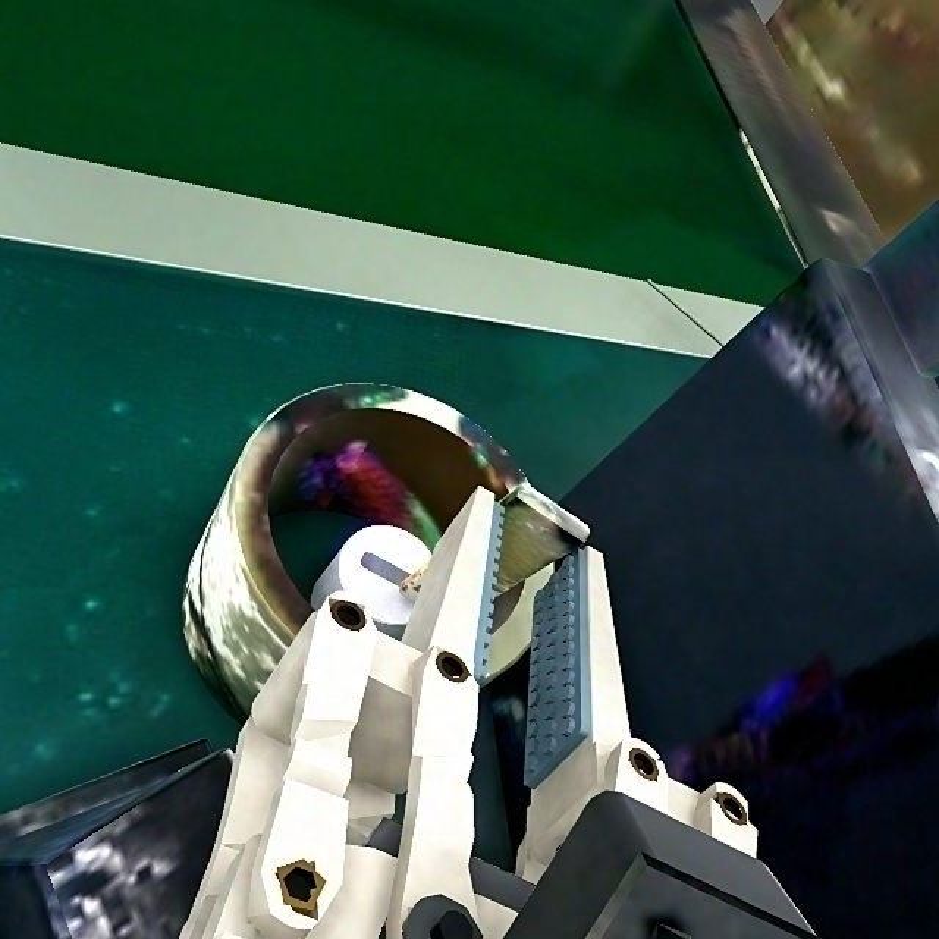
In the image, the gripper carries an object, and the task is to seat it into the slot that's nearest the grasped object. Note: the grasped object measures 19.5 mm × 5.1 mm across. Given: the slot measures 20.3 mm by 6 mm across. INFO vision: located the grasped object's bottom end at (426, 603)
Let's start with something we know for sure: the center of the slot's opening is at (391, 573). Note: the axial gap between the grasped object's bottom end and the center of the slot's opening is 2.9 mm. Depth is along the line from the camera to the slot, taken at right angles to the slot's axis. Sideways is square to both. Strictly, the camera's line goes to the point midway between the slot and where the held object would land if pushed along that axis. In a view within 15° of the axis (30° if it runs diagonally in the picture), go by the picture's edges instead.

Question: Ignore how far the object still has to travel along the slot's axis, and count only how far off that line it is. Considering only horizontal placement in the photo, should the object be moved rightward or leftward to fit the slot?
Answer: It should be moved leftward.
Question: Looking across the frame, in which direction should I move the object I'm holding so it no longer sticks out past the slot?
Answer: To the left.
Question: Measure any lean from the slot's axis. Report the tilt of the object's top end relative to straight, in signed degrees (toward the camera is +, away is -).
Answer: +9°
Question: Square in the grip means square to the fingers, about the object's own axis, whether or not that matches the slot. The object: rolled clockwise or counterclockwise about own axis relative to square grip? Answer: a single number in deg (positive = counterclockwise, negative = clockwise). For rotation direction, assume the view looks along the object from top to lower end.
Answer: -7
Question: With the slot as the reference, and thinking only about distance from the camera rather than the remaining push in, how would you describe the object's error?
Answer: Closer to the camera than the target
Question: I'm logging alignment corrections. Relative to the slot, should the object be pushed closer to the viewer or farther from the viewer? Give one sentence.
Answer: It should be pushed farther from the viewer.
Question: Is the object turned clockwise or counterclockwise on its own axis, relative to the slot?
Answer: clockwise
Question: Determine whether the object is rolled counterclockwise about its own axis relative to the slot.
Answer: no
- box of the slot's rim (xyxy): [360, 551, 421, 594]
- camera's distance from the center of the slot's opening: 26.8 cm
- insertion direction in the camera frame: [-0.44, 0.51, 0.74]
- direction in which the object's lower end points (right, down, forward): [-0.39, 0.38, 0.84]
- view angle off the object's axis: 25 degrees
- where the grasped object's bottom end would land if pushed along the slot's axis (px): (422, 607)
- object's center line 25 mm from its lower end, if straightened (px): (462, 567)
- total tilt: 10 degrees
